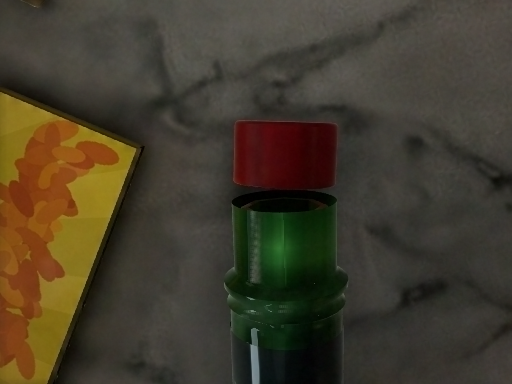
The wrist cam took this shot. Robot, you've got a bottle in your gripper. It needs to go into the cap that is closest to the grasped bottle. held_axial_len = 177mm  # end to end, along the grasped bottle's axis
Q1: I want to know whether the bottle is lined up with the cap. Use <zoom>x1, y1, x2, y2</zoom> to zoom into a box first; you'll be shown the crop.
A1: <zoom>110, 74, 420, 384</zoom>
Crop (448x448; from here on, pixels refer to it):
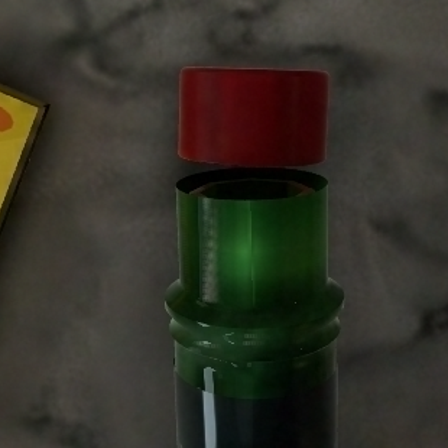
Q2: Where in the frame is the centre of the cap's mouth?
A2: (251, 156)
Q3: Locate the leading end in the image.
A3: (251, 182)
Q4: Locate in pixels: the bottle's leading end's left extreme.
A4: (176, 183)
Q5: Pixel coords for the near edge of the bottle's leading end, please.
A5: (251, 200)
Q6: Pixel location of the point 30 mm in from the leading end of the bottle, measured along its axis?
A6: (255, 370)
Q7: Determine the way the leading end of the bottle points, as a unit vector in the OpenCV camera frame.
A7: [-0.03, -0.98, -0.20]
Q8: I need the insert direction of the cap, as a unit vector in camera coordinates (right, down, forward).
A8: [0.03, -0.99, -0.14]
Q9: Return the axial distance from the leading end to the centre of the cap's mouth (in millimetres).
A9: 2.7 mm
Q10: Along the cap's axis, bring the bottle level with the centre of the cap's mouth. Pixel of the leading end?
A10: (252, 164)
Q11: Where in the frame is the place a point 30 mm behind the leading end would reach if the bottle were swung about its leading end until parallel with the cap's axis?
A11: (244, 375)
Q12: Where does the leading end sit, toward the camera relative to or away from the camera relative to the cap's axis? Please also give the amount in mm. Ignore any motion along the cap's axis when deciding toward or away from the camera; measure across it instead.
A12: Toward, 9.0 mm
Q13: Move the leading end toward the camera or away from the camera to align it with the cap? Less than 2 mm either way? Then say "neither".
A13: Away
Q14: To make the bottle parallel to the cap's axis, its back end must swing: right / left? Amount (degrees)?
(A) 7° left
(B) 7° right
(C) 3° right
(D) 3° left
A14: D
